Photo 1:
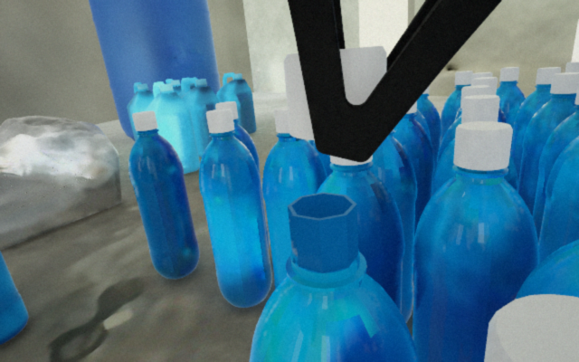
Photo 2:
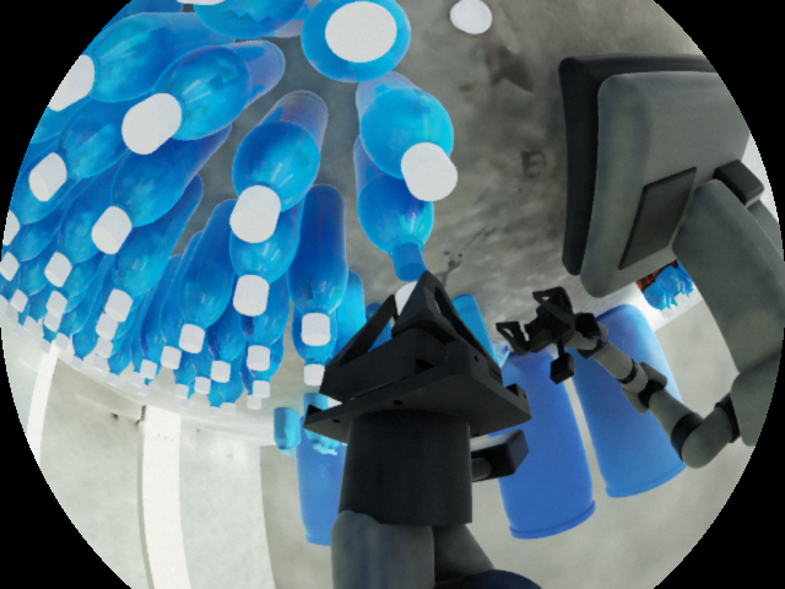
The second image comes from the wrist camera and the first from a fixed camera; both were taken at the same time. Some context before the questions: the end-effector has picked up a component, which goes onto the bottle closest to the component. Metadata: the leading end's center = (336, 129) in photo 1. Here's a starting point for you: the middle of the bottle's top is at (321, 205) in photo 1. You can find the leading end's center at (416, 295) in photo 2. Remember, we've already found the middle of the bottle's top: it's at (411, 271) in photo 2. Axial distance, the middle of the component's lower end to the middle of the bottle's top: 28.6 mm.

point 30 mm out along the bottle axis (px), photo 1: (316, 123)
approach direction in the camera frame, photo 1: [0.09, 0.94, 0.33]
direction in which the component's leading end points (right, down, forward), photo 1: [0.08, 0.94, 0.33]
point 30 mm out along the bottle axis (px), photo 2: (419, 302)
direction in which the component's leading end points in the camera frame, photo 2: [-0.14, -0.79, 0.59]
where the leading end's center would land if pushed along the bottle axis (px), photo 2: (409, 265)
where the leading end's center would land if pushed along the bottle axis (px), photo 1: (340, 209)
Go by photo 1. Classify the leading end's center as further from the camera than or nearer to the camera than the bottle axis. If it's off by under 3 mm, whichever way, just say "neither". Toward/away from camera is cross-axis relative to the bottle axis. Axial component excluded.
nearer
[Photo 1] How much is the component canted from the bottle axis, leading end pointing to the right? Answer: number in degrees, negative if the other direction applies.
-0.6
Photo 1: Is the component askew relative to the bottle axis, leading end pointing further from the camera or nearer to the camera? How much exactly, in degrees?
further, 0.4 degrees
